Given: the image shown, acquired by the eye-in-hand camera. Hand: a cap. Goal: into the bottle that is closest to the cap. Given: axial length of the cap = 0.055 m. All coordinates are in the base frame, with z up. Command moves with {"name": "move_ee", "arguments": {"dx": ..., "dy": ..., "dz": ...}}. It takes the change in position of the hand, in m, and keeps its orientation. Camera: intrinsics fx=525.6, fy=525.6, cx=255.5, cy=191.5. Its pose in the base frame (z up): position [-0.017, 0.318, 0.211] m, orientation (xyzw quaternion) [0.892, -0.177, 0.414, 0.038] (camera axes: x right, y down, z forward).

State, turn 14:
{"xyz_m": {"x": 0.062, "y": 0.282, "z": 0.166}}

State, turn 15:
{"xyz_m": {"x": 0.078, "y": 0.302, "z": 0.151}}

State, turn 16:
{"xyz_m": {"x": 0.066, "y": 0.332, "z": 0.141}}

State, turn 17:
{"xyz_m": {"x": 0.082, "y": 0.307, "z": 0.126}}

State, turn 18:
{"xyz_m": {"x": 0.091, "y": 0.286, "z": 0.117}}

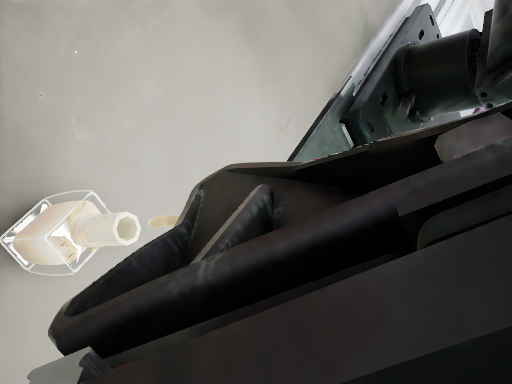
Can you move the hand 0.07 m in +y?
{"name": "move_ee", "arguments": {"dx": 0.000, "dy": 0.070, "dz": 0.000}}
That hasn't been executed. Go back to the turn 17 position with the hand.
{"name": "move_ee", "arguments": {"dx": -0.009, "dy": 0.021, "dz": 0.009}}
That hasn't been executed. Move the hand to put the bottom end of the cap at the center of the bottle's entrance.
{"name": "move_ee", "arguments": {"dx": -0.004, "dy": 0.000, "dz": -0.008}}
